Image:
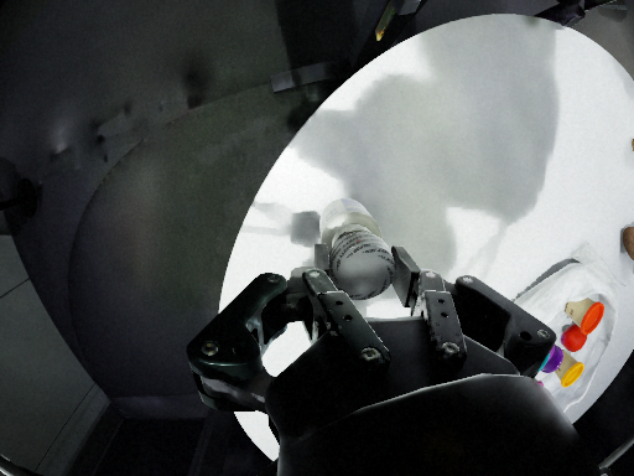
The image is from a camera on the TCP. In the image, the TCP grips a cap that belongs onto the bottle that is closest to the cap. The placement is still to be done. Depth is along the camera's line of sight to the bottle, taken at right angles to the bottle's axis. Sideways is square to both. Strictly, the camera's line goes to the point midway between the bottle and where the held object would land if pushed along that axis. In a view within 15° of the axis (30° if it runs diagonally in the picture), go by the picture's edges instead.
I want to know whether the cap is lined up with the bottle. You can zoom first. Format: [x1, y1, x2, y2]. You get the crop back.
[290, 200, 420, 330]
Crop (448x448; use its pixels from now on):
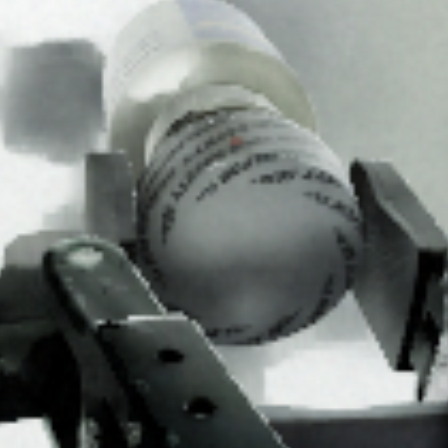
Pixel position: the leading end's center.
(236,201)
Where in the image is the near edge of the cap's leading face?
(202,117)
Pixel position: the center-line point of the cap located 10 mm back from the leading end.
(244,233)
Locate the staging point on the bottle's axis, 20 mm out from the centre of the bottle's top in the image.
(244,221)
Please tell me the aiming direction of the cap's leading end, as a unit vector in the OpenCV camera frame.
[-0.01, -0.49, 0.87]
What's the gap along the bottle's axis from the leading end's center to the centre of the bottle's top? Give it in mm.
15.0 mm
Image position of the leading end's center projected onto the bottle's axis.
(239,211)
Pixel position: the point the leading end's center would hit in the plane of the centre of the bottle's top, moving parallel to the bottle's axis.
(225,172)
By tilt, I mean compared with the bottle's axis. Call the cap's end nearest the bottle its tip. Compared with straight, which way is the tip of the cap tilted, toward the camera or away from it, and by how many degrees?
Toward the camera, 11°
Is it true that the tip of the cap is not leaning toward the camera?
No
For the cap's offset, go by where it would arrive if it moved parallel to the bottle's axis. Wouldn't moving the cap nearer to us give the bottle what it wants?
No
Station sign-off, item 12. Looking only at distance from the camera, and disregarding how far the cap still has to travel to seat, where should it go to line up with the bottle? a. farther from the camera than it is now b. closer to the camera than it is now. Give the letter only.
a
